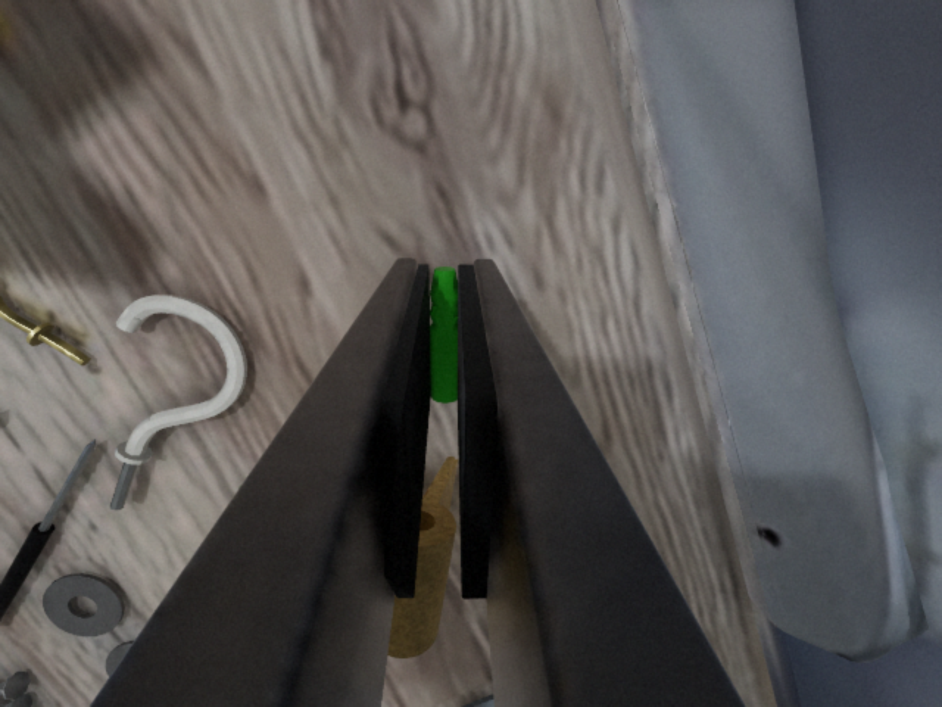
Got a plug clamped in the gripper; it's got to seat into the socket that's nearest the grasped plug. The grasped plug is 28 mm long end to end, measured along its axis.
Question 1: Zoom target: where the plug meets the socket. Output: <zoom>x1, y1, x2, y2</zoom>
<zoom>270, 230, 640, 600</zoom>
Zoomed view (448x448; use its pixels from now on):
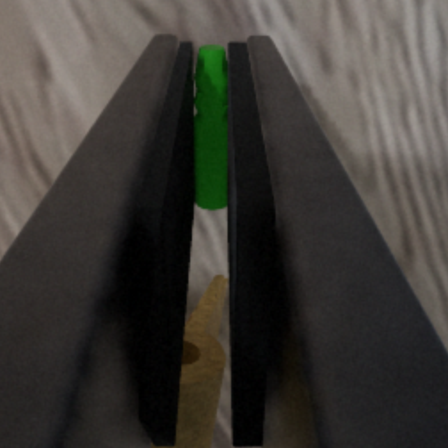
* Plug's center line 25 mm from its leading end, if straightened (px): [234, 63]
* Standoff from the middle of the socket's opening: 32.0 mm
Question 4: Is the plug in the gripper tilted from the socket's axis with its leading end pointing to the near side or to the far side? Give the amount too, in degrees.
Far side, 10 degrees
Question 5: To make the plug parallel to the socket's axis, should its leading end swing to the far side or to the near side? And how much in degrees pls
Near side, 10 degrees
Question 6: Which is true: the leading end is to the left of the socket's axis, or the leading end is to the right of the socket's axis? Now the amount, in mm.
Right, 1.6 mm
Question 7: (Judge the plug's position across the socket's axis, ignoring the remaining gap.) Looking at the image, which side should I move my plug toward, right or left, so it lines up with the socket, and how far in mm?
Left, 1.6 mm
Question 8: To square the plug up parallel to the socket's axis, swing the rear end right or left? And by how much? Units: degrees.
Right, 8 degrees
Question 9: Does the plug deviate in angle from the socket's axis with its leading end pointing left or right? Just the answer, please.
Right
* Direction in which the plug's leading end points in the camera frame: [-0.02, 0.91, 0.41]
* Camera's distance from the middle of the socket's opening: 11.1 cm
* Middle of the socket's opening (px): [181, 352]
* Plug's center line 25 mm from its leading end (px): [212, 65]
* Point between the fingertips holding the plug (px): [212, 120]
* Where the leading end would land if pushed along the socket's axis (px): [189, 353]
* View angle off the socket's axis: 54 degrees
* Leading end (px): [213, 200]
